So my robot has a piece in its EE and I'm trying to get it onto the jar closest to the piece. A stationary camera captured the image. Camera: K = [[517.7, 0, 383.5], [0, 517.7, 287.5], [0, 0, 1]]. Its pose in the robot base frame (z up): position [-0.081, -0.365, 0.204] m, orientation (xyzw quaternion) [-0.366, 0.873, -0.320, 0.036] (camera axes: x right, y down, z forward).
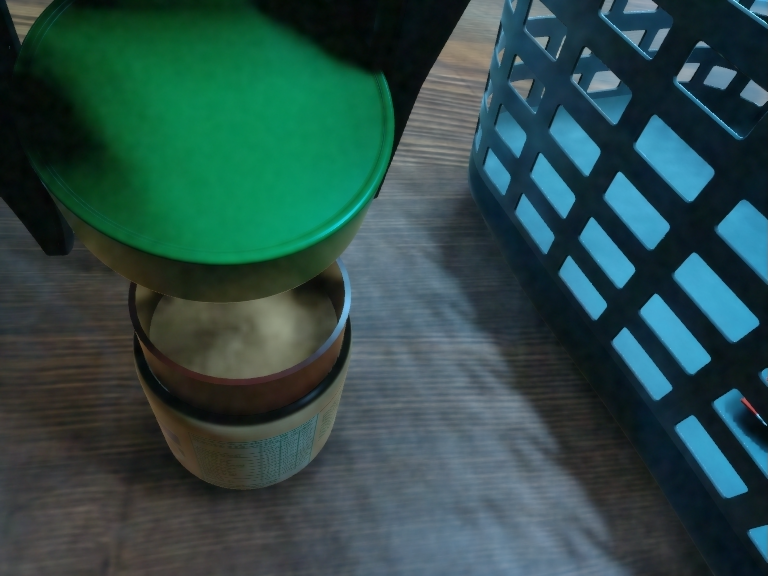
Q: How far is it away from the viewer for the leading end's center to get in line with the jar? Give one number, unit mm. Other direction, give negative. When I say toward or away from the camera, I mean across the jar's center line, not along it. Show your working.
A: Leading end at [224, 157], jar at [245, 287]
Gap along the axis ≈ 41.8 mm
Pushed straight on, it lands at [234, 274]
Its miss has a component of 13.3 px away from the viewer
Scale that way ≈ 2.89 px/mm
Offset = 13.3 / 2.89 = 4.6 mm
So: -4.6
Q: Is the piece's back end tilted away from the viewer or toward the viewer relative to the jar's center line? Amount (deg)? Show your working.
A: Leading end at [224, 157]
20 mm back along its center line: [221, 97]
If it were straight, that would be at [216, 72]
The difference has a component of 20.1 px toward the viewer
At about 3.25 px/mm, that's 20.1 / 3.25 = 6.2 mm
Its back end leans asin(6.2 / 20) = 18° that way, so its leading end points away from the viewer
So: Toward, 18°
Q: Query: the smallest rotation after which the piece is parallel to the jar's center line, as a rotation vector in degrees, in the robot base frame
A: [9, 16, 0]
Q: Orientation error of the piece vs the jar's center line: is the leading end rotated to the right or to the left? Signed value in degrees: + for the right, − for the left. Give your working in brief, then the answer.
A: Leading end at [224, 157]
20 mm back along its center line: [221, 97]
If it were straight, that would be at [216, 72]
The difference has a component of 3.3 px to the right
At about 5.72 px/mm, that's 3.3 / 5.72 = 0.6 mm
Its back end leans asin(0.6 / 20) = 2° that way, so its leading end points to the left
So: -2
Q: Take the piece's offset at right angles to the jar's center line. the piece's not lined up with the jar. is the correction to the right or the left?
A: to the right
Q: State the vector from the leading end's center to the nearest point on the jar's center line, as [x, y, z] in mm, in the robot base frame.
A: [-5.2, 0.6, 0.0]
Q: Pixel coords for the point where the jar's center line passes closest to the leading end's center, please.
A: [237, 171]
